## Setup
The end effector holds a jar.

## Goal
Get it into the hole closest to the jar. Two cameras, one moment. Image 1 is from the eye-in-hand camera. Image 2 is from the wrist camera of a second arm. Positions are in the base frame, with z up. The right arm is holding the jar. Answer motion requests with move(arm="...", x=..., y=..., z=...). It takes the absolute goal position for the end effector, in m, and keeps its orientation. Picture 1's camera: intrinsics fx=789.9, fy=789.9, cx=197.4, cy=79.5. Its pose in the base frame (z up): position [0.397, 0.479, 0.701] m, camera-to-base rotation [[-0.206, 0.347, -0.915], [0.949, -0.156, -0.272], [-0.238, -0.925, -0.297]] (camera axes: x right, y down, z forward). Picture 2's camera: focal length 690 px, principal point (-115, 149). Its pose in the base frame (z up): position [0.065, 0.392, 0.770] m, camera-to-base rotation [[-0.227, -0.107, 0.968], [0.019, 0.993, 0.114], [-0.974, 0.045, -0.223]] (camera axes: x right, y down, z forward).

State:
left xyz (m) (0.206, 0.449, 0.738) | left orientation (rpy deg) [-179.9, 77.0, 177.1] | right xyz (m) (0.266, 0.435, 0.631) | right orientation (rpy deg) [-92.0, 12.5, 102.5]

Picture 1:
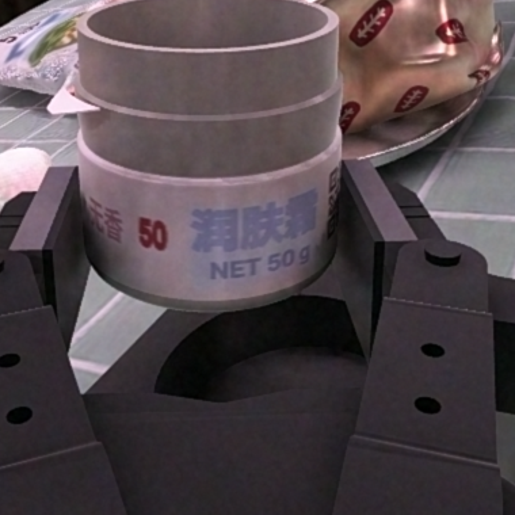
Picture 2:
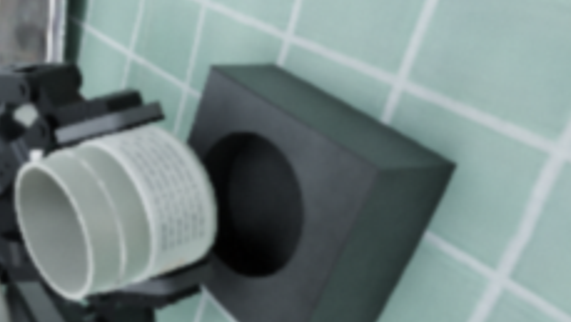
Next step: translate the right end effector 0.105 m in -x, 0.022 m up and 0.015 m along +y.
move(arm="right", x=0.161, y=0.450, z=0.653)
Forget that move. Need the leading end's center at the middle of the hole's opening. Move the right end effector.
move(arm="right", x=0.266, y=0.441, z=0.601)
